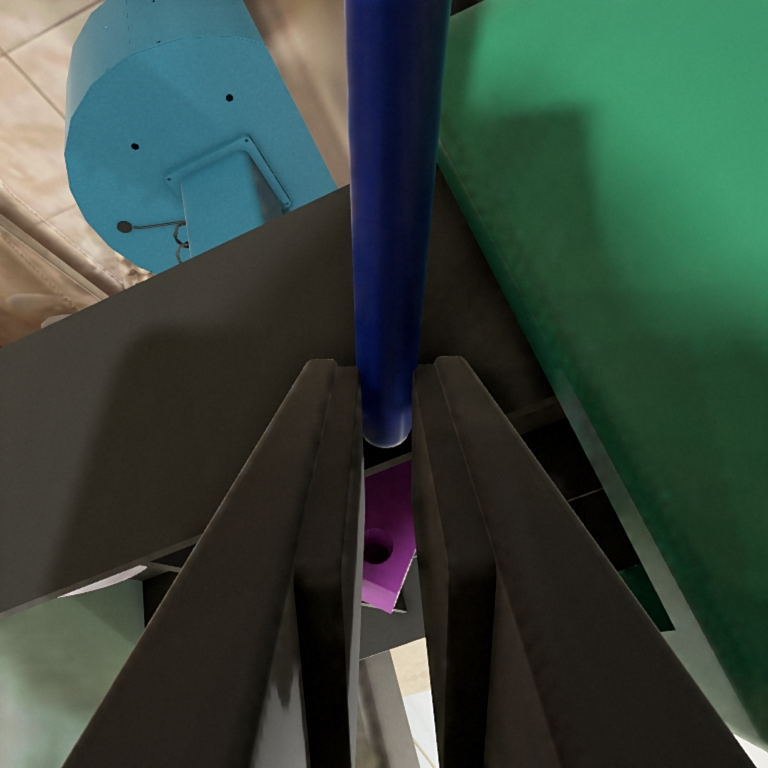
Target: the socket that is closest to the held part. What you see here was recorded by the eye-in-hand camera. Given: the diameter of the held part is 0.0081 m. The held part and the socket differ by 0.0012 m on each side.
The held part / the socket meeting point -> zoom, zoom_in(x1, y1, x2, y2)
zoom_in(200, 230, 630, 660)
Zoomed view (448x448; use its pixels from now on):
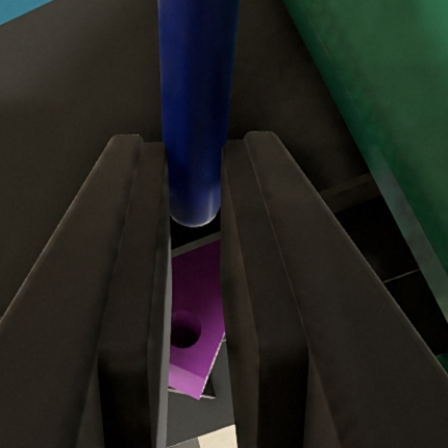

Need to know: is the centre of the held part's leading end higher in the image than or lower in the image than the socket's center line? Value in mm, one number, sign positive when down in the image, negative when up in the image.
4.2

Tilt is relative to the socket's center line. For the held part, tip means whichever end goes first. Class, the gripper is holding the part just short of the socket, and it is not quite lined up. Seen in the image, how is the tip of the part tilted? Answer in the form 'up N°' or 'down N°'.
down 10°

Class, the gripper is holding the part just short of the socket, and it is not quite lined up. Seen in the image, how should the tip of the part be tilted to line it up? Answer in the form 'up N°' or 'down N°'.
up 10°

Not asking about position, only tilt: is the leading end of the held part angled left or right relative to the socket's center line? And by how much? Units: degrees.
right, 1°

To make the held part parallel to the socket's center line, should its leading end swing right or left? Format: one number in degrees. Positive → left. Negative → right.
1

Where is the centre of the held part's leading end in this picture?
x=192, y=210

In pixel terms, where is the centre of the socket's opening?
x=182, y=328

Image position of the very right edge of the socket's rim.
x=201, y=329

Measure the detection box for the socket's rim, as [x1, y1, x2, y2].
[163, 310, 201, 348]

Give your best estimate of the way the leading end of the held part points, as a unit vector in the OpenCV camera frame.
[-0.02, 0.66, 0.75]

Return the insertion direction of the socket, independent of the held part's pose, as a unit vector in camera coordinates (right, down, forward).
[-0.04, 0.52, 0.85]

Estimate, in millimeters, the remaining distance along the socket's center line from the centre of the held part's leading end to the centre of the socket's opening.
Hard to tell when looking along the axis: roughly 77 to 94 mm. A look from the side would help.

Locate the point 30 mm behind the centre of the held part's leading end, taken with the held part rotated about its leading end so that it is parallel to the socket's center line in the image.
x=204, y=81

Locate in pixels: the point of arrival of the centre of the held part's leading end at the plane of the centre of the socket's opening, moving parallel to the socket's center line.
x=180, y=344
